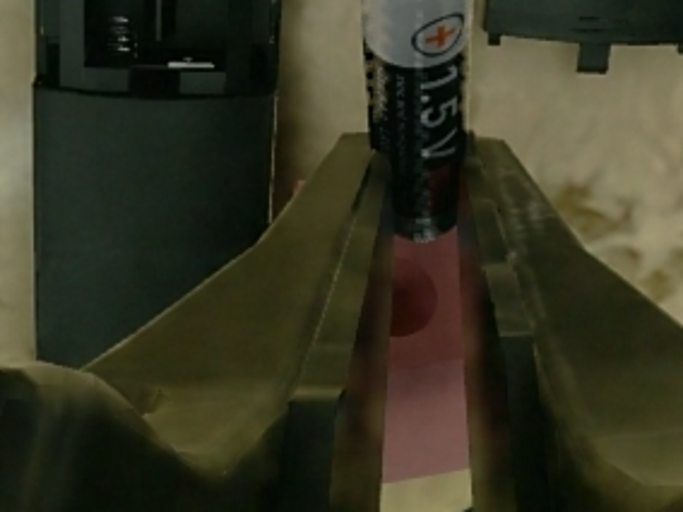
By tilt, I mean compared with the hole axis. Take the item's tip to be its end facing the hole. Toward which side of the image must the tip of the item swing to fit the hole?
Left
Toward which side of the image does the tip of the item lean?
Right
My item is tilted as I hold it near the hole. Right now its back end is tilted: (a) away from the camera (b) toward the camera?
b
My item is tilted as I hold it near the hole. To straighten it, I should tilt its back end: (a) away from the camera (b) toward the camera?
a
